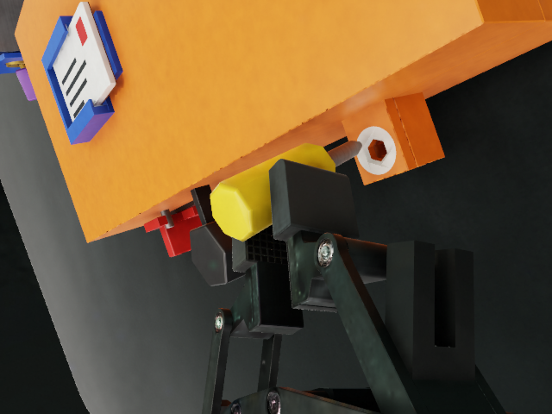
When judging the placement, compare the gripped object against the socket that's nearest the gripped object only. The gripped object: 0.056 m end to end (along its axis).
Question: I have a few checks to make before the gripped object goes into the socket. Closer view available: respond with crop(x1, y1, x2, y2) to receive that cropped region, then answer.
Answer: crop(260, 80, 390, 210)
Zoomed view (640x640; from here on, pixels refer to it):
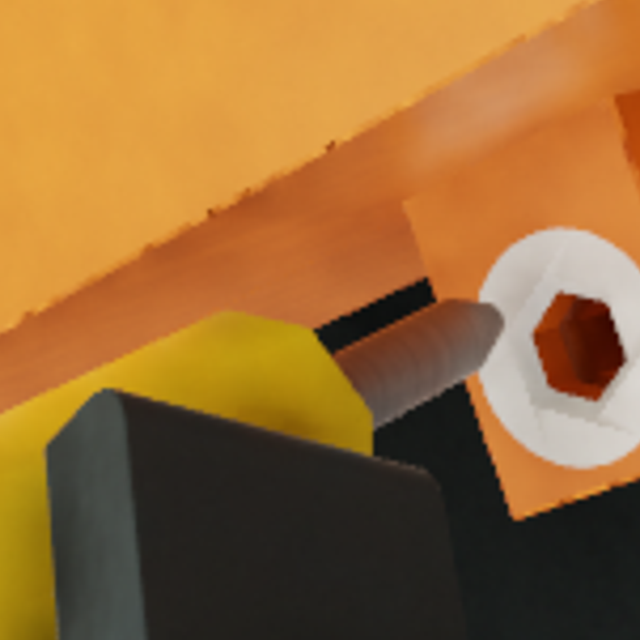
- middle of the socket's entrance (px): (568, 350)
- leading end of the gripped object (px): (490, 319)
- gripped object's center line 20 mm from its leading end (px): (301, 419)
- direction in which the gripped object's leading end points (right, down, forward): [0.66, -0.37, 0.65]
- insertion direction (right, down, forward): [0.74, -0.26, 0.62]
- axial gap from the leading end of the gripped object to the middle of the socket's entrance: 2.0 mm
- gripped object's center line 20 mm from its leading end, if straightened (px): (272, 380)
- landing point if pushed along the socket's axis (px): (510, 313)
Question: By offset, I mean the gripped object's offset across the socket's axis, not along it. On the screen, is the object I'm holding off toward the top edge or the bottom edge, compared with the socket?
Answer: top
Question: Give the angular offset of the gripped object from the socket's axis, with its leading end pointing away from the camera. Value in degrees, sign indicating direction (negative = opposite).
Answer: 4
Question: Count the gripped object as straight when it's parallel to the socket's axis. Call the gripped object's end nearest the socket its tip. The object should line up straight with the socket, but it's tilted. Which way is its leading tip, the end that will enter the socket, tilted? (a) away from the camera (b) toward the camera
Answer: a
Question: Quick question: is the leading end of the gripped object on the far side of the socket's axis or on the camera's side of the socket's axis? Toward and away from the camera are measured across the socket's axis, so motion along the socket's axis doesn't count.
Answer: far side
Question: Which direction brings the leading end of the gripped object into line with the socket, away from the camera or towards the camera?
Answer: towards
